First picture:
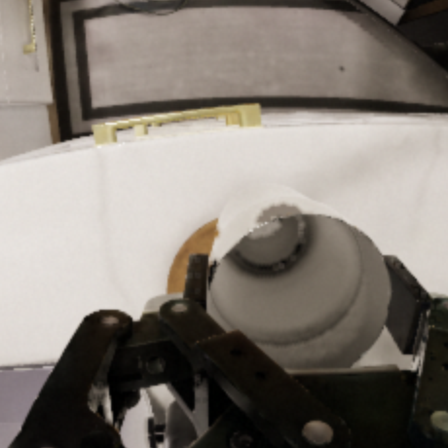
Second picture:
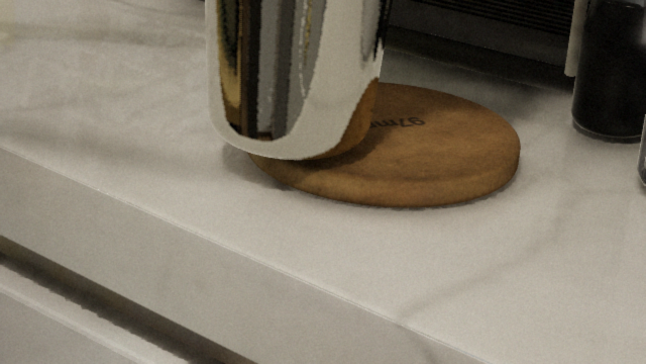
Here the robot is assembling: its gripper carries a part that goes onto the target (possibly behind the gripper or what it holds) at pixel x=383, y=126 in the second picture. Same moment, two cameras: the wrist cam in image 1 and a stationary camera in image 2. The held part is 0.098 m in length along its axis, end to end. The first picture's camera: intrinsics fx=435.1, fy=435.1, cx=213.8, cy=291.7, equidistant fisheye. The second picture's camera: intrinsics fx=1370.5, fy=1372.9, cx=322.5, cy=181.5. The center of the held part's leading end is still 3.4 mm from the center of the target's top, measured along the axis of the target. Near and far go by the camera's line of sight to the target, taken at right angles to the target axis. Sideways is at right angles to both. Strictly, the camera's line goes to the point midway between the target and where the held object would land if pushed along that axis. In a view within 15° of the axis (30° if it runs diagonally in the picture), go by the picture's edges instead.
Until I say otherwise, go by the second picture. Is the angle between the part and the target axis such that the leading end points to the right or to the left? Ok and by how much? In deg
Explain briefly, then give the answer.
Leading end at x=287, y=136
30 mm back along its center line: x=294, y=53
If it were straight, that would be at x=292, y=53
The difference has a component of 1.5 px to the right
At about 2.97 px/mm, that's 1.5 / 2.97 = 0.5 mm
Its back end leans asin(0.5 / 30) = 1° that way, so its leading end points to the left
Final answer: left, 1°

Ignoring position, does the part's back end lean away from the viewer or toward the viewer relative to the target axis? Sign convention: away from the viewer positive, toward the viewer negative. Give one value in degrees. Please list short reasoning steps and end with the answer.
Leading end at x=287, y=136
30 mm back along its center line: x=294, y=53
If it were straight, that would be at x=292, y=53
The difference has a component of 0.0 px away from the viewer
At about 0.94 px/mm, that's 0.0 / 0.94 = 0.0 mm
Its back end leans asin(0.0 / 30) = 0° that way
Final answer: 0

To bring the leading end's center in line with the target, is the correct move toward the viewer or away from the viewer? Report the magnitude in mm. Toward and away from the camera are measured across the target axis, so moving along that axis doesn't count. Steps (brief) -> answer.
The second picture: leading end at x=287, y=136, target at x=383, y=126
The first picture: leading end at x=265, y=230, target at x=250, y=296
Let g be the gap along the axis, d the offset away from the second picture's camera, and s the offset to the right in the second picture
s ≈ -33.5 mm
In the second picture it looks -6.4 mm out along the axis: 0.93 g + 0.36 d + 0.01 s = -6.4
In the first picture it looks -33.2 mm out along the axis: 0.42 g + 0.81 d + 0.42 s = -33.2
Solving: g = 3.3 mm, d = -25.3 mm
Final answer: away, 25.3 mm
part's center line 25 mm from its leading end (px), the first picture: x=272, y=244
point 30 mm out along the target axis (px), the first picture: x=256, y=319
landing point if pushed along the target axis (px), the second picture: x=287, y=145
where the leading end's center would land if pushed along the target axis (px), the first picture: x=265, y=229

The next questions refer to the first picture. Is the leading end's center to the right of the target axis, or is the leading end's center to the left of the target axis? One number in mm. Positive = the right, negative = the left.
21.8

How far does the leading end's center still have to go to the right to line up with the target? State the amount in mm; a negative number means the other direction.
-21.8
